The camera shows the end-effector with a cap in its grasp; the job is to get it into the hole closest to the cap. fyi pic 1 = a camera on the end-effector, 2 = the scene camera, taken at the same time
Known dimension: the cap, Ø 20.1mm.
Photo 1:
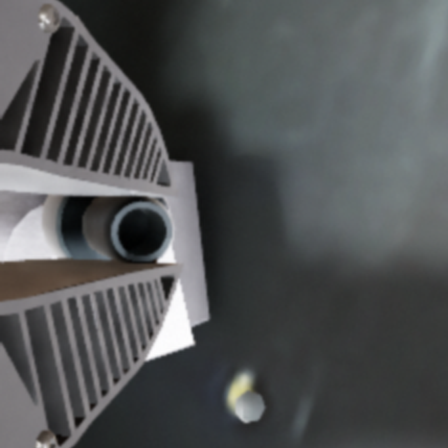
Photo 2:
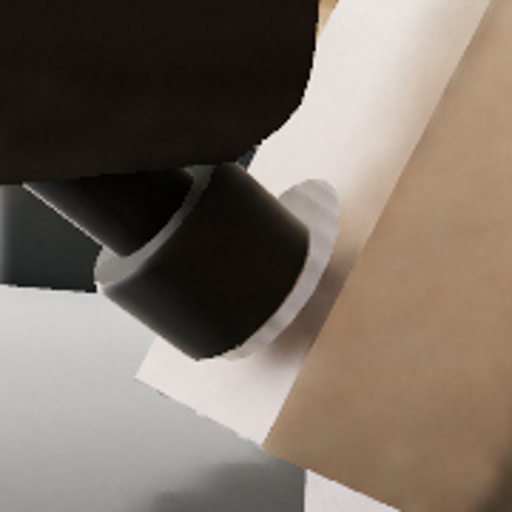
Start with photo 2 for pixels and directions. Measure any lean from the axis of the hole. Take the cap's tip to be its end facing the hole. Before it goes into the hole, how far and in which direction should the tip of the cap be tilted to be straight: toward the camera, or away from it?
3° away from the camera
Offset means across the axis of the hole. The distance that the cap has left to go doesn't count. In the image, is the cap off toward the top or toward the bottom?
Bottom
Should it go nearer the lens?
No
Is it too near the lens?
Yes
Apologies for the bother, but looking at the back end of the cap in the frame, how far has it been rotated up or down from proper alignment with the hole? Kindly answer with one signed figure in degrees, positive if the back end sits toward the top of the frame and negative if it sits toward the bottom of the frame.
+9°
